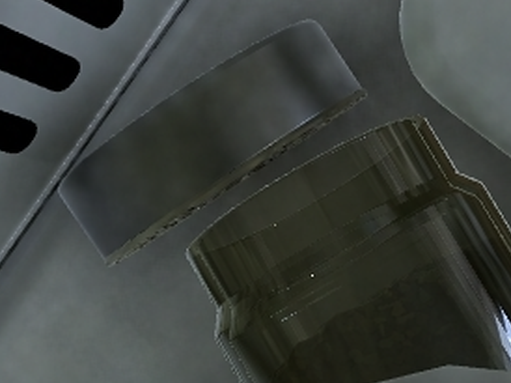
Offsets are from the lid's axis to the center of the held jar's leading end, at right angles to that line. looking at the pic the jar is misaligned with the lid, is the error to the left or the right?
to the right
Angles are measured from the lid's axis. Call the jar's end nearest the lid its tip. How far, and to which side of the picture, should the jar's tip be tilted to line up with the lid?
3.9° to the left
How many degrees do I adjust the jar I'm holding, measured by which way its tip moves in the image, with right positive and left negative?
-3.9°
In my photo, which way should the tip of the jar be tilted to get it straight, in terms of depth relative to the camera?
Toward the camera
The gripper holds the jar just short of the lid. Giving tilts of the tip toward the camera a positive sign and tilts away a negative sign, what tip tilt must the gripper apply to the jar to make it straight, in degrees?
+9.3°
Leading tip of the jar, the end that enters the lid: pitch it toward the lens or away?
Toward the lens
